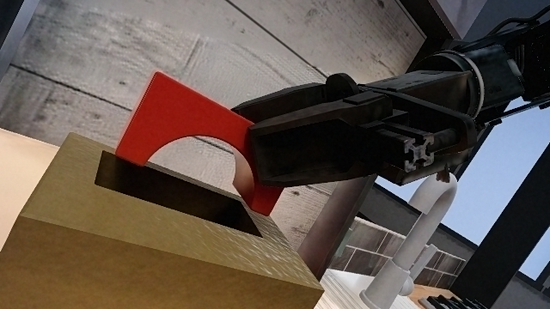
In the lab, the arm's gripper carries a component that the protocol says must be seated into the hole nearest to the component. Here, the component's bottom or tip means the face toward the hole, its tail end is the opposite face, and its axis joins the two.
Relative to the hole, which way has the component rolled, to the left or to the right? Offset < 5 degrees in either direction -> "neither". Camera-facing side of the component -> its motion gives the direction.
neither

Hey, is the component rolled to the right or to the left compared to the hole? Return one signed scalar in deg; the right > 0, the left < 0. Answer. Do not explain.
-3

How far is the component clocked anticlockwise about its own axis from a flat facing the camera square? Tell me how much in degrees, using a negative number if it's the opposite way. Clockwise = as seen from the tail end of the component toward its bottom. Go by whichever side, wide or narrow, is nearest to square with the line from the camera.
16

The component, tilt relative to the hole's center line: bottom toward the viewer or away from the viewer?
Toward

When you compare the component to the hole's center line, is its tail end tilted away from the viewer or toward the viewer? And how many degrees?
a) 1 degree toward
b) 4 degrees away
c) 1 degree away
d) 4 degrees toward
b
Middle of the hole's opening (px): x=184, y=194
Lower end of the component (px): x=194, y=177
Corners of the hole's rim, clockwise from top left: x=102, y=149, x=240, y=201, x=263, y=238, x=94, y=184
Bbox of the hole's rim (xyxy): [94, 149, 263, 238]
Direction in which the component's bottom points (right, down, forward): [-0.48, 0.87, 0.05]
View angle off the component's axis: 77 degrees
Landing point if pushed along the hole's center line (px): x=184, y=195
